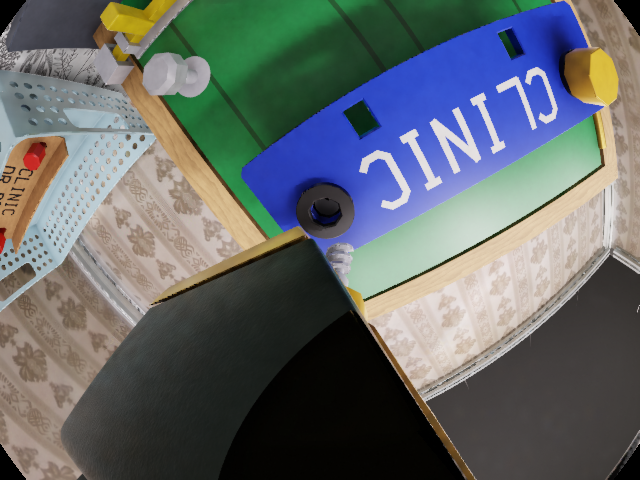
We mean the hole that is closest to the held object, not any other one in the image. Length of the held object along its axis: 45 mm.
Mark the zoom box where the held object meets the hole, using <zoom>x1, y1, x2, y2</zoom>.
<zoom>270, 150, 410, 290</zoom>
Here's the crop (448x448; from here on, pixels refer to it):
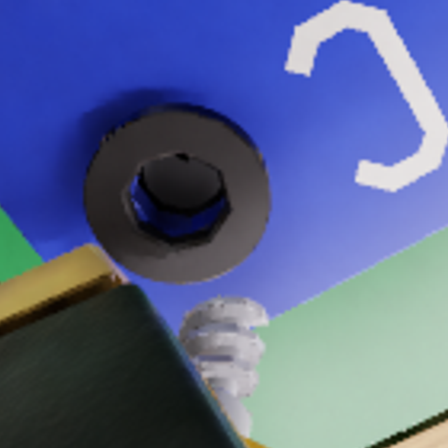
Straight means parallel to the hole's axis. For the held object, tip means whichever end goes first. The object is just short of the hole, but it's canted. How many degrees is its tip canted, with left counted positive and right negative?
-6°
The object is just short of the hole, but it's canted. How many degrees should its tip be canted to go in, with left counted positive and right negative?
+6°
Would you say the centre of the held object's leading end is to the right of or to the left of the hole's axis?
right
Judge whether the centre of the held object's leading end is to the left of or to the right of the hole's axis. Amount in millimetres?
8 mm right
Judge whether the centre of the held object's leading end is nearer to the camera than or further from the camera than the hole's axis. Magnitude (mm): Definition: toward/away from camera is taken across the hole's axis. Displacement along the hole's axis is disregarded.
10 mm further
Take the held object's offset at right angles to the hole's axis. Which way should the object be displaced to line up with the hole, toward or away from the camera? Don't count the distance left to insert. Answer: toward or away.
toward
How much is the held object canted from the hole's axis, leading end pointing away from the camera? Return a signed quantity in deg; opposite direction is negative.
-10
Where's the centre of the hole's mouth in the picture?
[176, 202]
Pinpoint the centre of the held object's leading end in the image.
[227, 313]
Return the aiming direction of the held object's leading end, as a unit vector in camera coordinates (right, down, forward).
[0.21, -0.61, 0.77]
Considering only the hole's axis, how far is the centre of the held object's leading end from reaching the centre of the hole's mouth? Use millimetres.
10 mm
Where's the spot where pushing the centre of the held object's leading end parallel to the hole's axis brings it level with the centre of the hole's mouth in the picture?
[228, 276]
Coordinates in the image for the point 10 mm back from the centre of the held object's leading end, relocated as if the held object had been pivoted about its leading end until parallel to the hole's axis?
[225, 359]
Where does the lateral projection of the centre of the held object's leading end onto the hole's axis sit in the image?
[170, 234]
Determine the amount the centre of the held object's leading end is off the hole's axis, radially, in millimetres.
12
